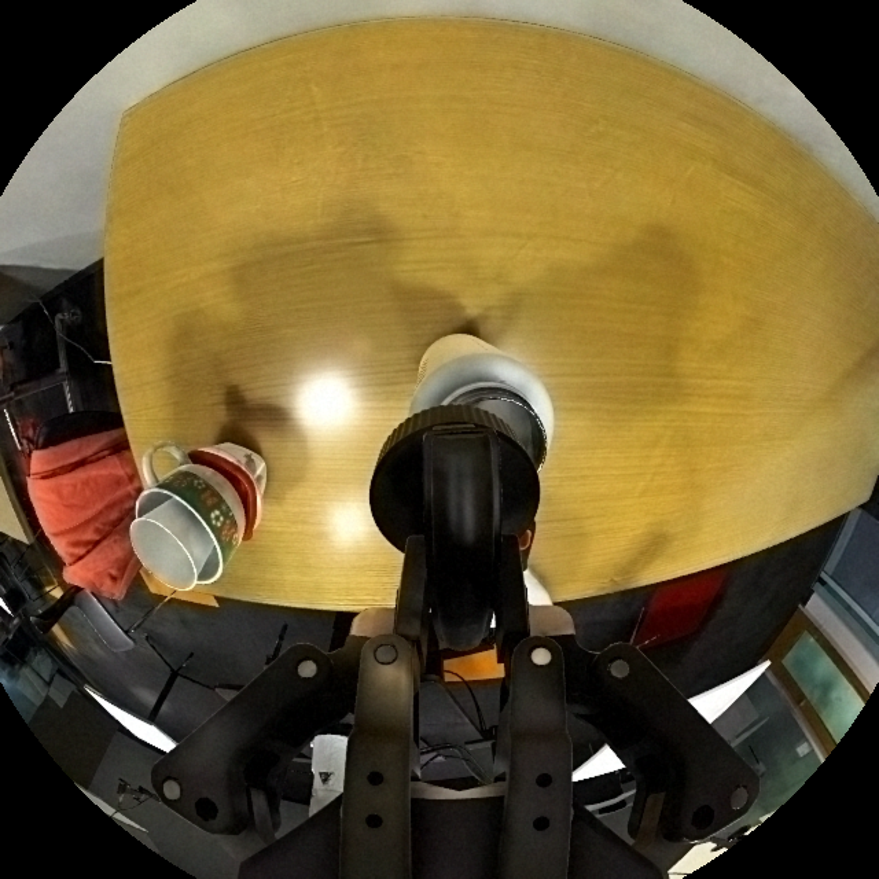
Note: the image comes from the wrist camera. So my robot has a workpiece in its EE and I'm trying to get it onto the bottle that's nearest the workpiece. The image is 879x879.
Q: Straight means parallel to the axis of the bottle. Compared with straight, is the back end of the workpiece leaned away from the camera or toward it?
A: Away from the camera

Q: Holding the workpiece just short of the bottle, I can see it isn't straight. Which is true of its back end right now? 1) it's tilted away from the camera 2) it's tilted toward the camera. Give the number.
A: 1

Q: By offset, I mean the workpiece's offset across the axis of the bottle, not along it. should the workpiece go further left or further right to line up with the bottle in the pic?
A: further right
